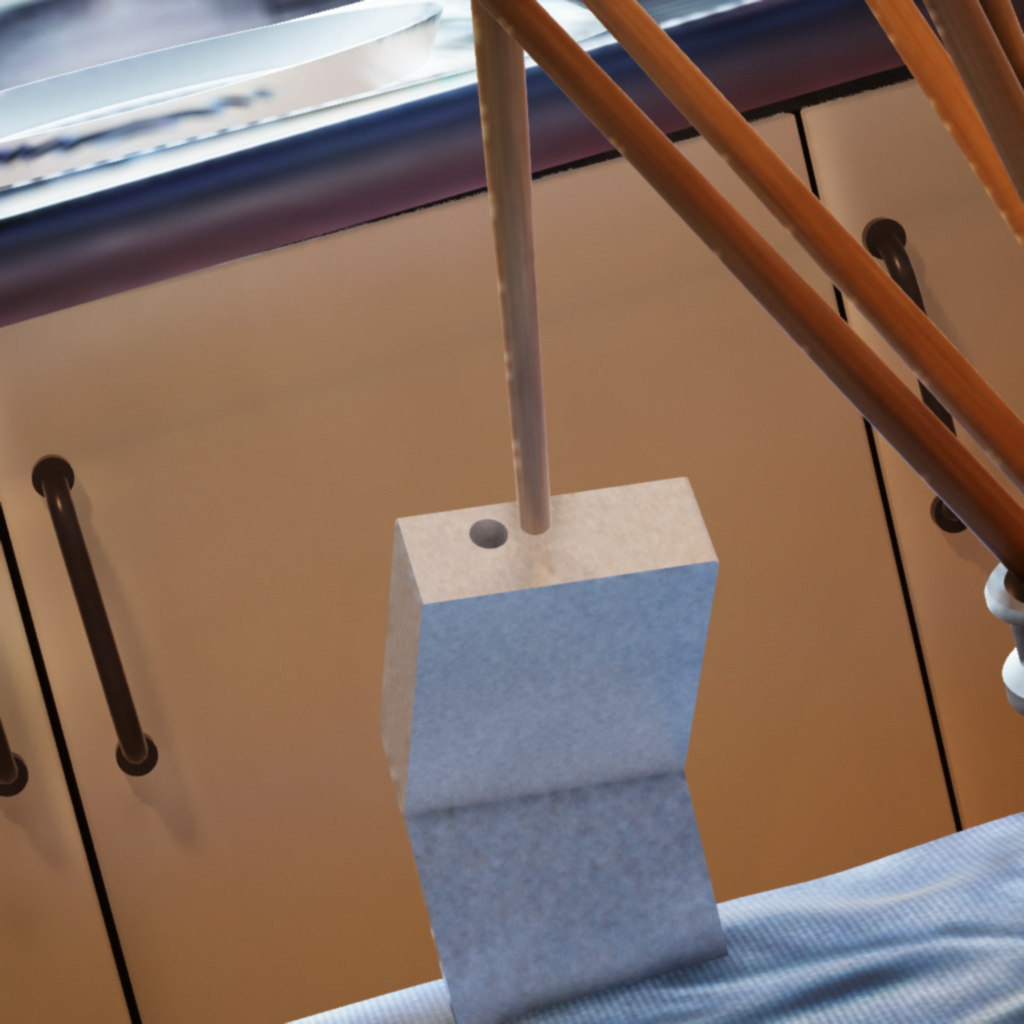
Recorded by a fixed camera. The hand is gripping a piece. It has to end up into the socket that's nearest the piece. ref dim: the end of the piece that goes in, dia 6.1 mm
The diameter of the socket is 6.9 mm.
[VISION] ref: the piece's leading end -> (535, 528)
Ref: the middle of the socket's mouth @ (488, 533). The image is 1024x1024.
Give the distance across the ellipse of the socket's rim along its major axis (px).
39 px
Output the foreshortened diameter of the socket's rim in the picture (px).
30 px
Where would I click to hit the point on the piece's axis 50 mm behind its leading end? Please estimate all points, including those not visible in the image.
(519, 314)
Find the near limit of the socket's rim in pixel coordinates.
(487, 548)
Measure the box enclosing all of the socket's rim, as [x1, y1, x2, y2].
[469, 519, 508, 548]
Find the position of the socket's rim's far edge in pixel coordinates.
(490, 519)
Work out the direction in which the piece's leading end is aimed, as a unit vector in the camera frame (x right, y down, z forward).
[0.06, 0.72, 0.69]
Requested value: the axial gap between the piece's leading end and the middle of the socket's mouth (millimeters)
4.4 mm
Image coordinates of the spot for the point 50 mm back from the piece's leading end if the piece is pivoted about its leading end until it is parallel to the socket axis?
(558, 332)
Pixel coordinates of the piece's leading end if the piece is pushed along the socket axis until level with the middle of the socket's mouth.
(533, 544)
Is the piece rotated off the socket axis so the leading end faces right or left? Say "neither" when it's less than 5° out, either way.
right
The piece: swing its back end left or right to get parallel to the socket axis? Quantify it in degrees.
right, 8°
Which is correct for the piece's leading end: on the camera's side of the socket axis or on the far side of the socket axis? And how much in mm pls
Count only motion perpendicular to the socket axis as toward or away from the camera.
camera's side, 1.2 mm
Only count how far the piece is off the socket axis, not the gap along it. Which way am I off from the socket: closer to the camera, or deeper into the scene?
Closer to the camera.
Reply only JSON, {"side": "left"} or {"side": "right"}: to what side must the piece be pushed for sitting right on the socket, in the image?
{"side": "left"}
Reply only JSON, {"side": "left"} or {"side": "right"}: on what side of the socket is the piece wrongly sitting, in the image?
{"side": "right"}
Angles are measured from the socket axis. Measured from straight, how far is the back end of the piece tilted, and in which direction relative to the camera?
4°, away from the camera
